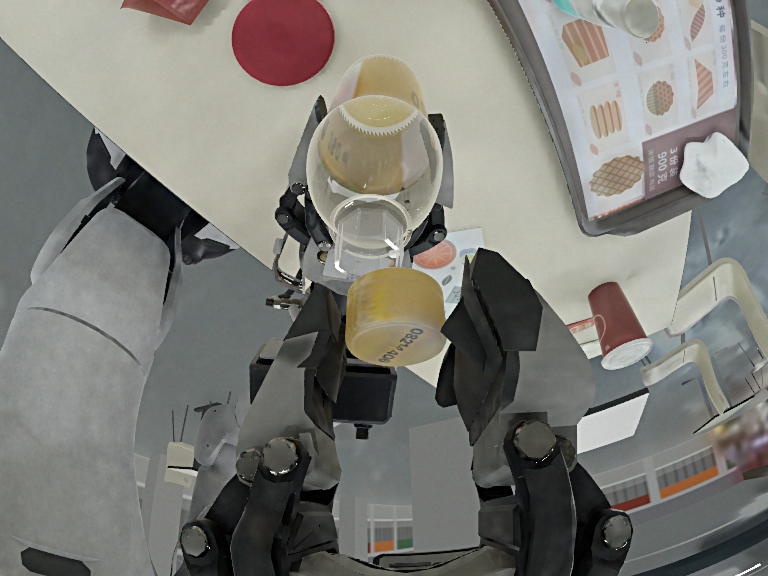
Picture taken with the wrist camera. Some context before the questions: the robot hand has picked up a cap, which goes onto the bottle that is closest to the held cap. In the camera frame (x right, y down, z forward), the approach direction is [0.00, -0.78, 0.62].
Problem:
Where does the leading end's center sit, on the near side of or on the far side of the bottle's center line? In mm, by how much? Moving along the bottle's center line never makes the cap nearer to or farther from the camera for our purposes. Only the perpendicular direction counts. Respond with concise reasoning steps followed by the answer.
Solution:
Leading end at (395, 297), bottle at (368, 261)
Gap along the axis ≈ 14.0 mm
Pushed straight on, it lands at (394, 263)
Its miss has a component of 2.3 px to the far side
Scale that way ≈ 2.06 px/mm
Offset = 2.3 / 2.06 = 1.1 mm
Answer: far side, 1.1 mm

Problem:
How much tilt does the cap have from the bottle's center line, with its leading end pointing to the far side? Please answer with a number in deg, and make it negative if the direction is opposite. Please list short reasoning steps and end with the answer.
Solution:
Leading end at (395, 297)
10 mm back along its center line: (395, 325)
If it were straight, that would be at (395, 325)
The difference has a component of 0.3 px to the far side
At about 1.85 px/mm, that's 0.3 / 1.85 = 0.2 mm
Its tail end leans asin(0.2 / 10) = 1° that way, so its leading end points to the near side
Answer: -1
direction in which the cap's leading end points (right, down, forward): [0.00, -0.79, 0.61]
